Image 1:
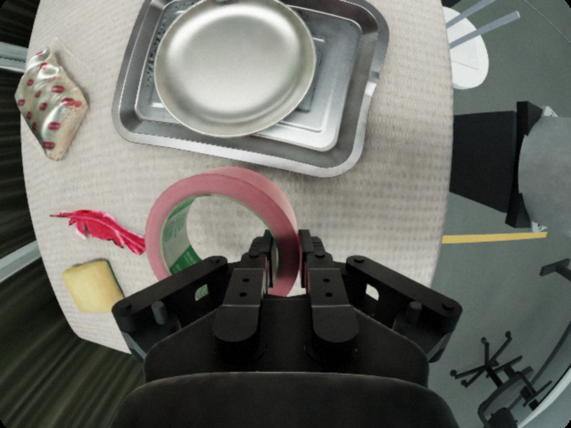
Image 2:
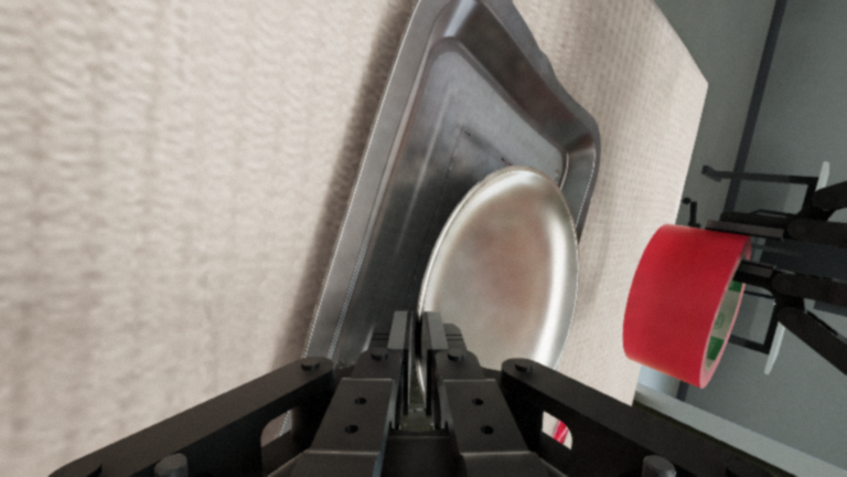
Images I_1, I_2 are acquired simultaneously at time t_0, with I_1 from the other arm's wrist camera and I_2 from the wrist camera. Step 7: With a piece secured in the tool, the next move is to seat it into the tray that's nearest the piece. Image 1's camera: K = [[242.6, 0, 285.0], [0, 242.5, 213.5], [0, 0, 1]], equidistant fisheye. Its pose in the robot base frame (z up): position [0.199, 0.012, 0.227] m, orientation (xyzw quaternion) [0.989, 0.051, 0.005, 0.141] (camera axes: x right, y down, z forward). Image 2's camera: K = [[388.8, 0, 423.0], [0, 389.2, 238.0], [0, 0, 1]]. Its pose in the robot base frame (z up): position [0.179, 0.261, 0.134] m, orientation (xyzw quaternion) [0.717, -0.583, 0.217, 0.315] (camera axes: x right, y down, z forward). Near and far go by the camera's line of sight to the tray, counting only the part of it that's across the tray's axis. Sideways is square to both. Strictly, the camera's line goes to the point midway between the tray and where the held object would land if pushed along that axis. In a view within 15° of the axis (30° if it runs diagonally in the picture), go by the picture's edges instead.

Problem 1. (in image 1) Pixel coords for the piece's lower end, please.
[233, 61]

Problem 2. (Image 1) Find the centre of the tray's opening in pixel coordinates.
[237, 56]

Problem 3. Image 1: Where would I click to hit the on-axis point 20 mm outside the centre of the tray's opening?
[233, 48]

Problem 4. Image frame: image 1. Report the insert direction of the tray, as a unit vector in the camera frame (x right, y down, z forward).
[0.00, -0.28, 0.96]

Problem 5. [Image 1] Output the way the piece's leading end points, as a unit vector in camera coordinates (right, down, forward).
[-0.08, -0.28, 0.96]

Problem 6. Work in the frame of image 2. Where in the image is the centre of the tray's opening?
[480, 292]

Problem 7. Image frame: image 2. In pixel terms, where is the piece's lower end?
[496, 299]

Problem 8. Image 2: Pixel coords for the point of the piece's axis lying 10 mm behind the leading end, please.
[512, 303]

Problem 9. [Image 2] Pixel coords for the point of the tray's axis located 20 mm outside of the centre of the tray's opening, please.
[511, 304]

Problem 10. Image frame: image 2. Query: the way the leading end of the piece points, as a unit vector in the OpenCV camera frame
[-0.69, -0.11, 0.72]

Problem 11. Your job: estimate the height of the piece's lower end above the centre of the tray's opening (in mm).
6.2

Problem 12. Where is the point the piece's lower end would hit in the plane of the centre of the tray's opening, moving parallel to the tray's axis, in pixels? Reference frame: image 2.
[487, 295]

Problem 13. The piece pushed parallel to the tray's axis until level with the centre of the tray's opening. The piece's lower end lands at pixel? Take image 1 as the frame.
[234, 63]

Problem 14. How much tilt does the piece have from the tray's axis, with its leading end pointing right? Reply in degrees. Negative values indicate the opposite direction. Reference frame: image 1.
-5

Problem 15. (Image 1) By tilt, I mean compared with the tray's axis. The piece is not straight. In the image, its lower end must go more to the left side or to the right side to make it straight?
right

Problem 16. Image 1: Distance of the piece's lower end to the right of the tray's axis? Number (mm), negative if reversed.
-5.7

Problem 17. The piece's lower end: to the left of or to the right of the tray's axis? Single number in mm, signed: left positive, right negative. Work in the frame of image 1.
5.7

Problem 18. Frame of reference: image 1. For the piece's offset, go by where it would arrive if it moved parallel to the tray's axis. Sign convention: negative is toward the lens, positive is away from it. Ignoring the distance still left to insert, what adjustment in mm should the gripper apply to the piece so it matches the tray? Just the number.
5.0

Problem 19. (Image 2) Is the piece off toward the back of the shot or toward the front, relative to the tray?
Toward the back

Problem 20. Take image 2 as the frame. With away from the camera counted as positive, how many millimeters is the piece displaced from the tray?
7.6 mm
